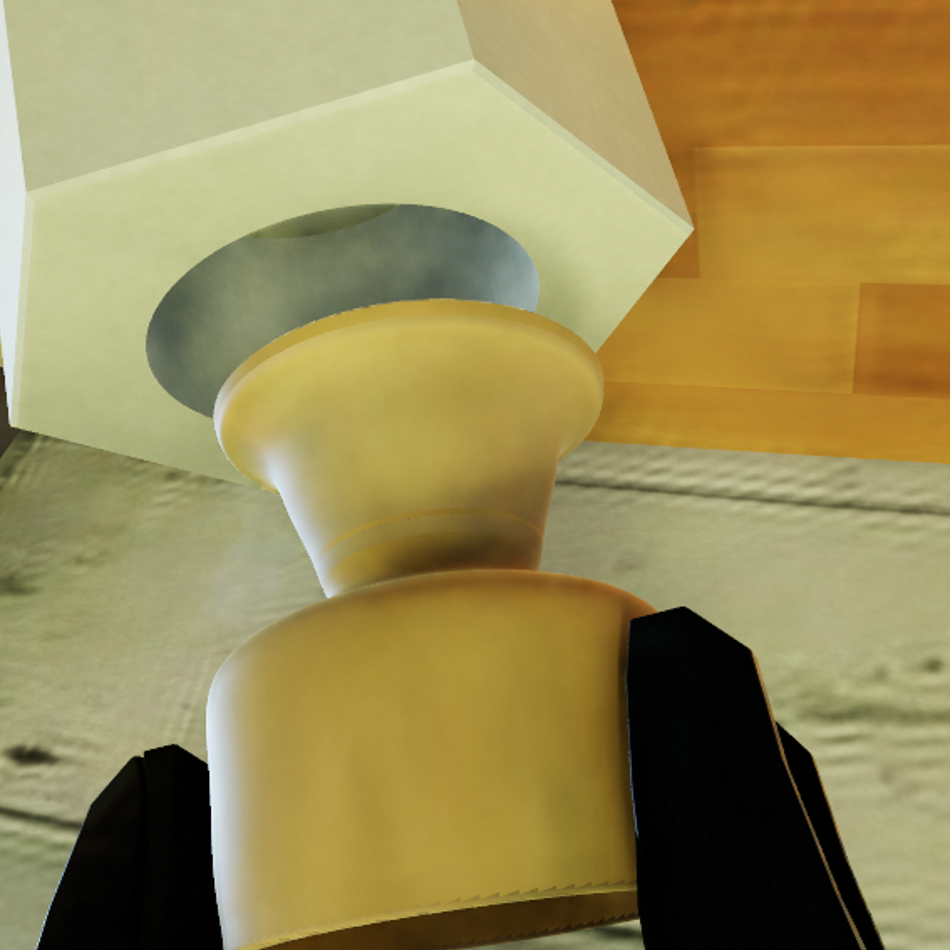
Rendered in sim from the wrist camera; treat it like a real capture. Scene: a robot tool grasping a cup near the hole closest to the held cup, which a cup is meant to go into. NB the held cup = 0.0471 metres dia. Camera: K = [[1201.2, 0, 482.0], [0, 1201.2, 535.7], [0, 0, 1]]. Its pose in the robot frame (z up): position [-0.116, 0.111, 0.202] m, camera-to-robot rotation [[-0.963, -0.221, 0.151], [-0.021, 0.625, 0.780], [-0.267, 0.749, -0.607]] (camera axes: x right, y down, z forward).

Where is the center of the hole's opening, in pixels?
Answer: [348, 332]
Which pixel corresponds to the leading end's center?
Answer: [411, 407]
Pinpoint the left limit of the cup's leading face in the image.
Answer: [219, 434]
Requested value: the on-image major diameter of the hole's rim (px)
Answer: 399 px
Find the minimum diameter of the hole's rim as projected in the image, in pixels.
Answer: 215 px
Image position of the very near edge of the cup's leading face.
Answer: [390, 298]
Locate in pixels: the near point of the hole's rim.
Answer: [315, 211]
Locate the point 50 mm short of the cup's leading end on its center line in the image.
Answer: [469, 869]
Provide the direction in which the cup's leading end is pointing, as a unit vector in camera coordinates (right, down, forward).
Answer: [-0.13, -0.91, 0.38]
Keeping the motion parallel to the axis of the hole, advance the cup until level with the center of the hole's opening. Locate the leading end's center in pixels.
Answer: [378, 273]
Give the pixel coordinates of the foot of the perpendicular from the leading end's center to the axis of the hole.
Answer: [377, 460]
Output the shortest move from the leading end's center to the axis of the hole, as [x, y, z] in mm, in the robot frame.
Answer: [4.8, 11.2, -1.0]
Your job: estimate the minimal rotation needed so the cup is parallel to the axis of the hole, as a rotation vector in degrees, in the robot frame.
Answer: [-1, -6, 1]
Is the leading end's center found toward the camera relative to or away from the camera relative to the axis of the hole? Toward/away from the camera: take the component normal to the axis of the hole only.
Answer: Toward
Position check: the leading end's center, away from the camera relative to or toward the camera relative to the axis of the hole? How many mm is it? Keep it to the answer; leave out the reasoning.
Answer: Toward, 11.1 mm
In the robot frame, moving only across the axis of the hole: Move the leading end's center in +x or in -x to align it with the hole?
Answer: +x
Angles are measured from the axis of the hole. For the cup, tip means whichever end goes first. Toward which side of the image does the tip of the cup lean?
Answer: Right
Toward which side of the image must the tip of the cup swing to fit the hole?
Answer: Left
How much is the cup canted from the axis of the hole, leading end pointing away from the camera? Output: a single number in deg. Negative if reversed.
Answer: 1
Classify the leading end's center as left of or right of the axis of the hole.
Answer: Right
